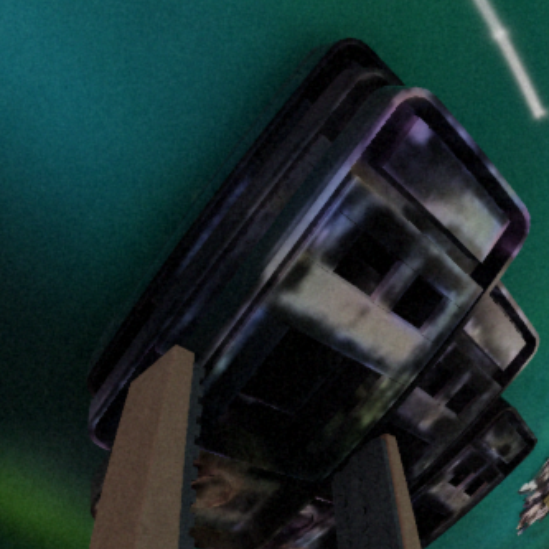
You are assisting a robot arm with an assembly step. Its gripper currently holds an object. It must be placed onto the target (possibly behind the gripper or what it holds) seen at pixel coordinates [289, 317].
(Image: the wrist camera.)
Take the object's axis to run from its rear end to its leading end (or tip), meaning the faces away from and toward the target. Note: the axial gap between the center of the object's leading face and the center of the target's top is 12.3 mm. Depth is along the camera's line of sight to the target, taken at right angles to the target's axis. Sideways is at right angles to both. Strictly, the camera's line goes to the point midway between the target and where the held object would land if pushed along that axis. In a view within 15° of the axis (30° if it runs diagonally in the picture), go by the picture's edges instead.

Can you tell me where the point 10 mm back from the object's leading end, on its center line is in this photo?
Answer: [312, 382]
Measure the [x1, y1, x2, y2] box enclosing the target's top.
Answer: [77, 52, 488, 494]
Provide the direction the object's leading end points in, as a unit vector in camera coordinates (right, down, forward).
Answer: [-0.34, -0.33, 0.88]
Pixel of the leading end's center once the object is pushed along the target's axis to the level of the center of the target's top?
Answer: [282, 334]
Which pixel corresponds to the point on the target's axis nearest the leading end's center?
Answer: [305, 341]
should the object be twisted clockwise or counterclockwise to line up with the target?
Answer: clockwise
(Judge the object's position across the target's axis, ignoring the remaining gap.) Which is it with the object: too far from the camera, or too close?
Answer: Too far from the camera, 3.4 mm.
